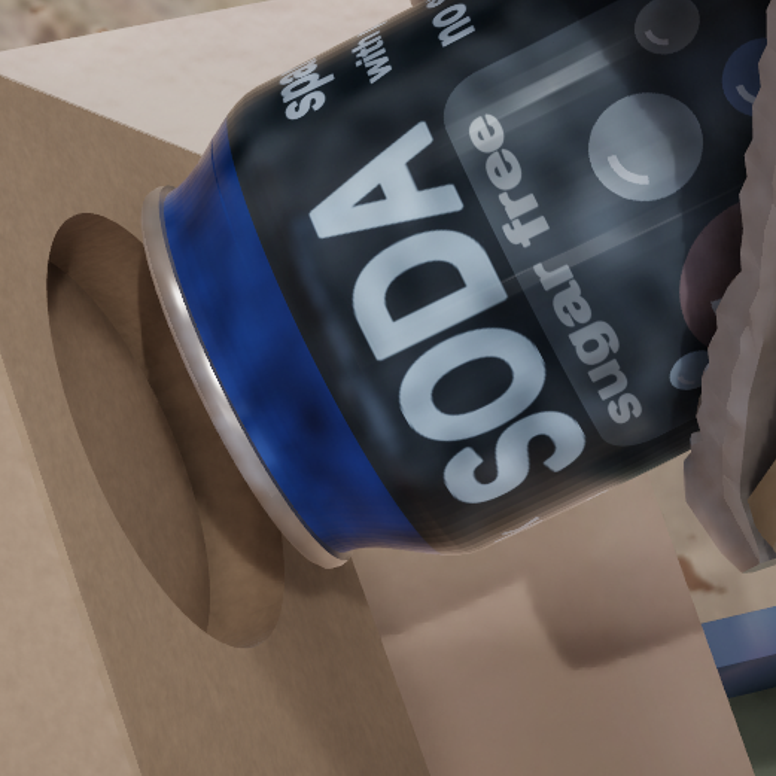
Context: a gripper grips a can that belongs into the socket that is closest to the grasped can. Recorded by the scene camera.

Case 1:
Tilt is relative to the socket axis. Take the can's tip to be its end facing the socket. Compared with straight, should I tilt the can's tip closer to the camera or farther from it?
Farther from the camera.
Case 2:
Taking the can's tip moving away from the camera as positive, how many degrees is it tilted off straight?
-7°
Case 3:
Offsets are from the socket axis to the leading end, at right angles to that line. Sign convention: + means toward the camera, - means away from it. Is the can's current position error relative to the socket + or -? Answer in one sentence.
The error is -.
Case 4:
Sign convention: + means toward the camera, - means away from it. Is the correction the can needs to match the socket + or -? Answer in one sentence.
The correction is +.
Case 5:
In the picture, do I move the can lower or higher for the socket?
Move it lower in the picture.
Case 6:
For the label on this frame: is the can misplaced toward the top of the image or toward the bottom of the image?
Top
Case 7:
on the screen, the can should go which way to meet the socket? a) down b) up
a
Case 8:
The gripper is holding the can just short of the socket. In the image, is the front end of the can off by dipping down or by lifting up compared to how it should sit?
down
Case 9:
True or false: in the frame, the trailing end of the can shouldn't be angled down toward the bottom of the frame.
False
